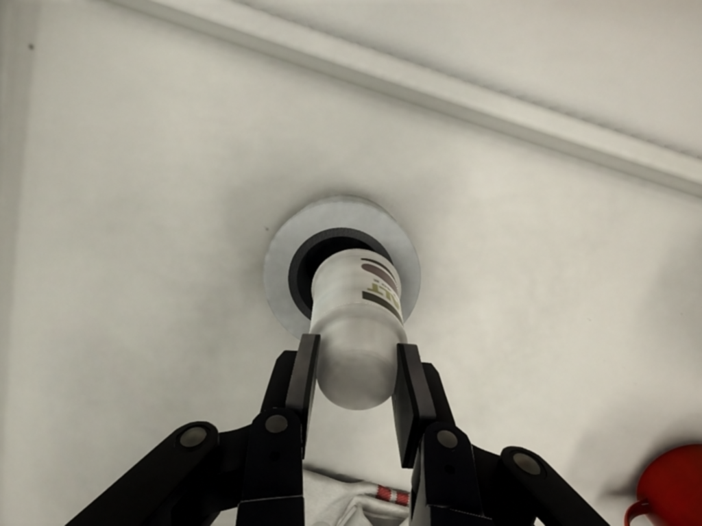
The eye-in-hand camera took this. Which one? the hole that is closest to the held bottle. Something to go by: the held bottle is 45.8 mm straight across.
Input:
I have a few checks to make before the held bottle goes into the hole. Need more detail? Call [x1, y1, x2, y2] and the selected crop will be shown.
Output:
[230, 200, 480, 450]
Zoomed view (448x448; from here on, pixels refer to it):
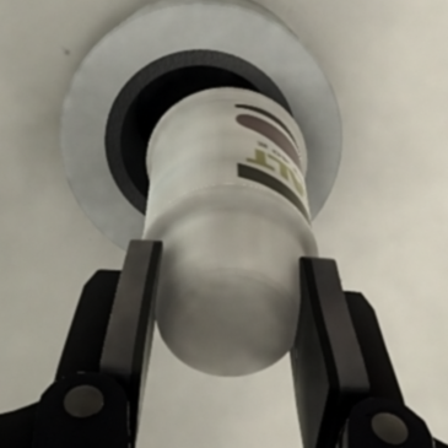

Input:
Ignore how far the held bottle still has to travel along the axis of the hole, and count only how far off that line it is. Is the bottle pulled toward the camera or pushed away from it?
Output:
pushed

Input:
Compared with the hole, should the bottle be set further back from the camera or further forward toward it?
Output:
Further forward

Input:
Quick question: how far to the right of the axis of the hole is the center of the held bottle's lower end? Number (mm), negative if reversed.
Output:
7.7

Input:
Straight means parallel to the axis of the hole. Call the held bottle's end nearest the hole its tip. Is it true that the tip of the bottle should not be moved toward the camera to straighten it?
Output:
Yes

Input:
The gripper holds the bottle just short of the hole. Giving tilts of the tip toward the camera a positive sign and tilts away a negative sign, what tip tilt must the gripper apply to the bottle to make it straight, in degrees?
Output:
-10°
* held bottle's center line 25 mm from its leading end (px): [227, 207]
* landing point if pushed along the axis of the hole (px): [226, 155]
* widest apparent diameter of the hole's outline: 161 px
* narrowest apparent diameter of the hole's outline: 154 px
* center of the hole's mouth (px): [200, 144]
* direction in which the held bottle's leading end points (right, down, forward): [0.00, -0.41, 0.91]
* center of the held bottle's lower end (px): [226, 160]

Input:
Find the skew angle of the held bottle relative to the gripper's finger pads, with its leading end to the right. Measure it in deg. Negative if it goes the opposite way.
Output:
0
